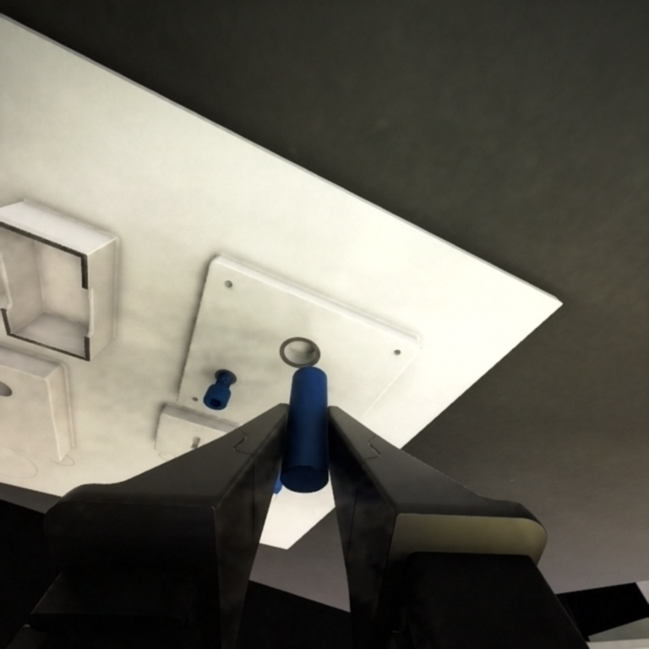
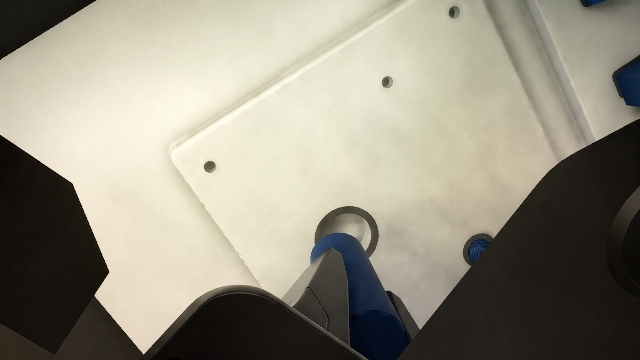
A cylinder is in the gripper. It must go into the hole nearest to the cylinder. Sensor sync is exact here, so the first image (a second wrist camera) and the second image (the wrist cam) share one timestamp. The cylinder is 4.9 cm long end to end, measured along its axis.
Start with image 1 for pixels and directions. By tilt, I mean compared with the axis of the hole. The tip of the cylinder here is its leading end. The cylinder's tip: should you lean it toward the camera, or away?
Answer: toward
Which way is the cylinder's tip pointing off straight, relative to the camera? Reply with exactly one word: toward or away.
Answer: away
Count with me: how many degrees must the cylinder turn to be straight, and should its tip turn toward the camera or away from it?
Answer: 3 degrees, toward the camera.
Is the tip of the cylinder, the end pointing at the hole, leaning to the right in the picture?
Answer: No
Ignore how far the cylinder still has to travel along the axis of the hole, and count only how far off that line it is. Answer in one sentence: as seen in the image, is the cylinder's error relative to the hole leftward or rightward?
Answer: Its error is rightward.
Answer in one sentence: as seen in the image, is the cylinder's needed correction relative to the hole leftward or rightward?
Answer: Its needed correction is leftward.
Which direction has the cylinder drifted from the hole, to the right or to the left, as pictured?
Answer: It has drifted to the right.
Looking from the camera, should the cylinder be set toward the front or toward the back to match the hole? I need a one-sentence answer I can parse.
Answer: It should be set toward the back.
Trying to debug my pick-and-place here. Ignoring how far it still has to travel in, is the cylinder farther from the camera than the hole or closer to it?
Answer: Closer
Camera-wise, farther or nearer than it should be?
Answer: Nearer
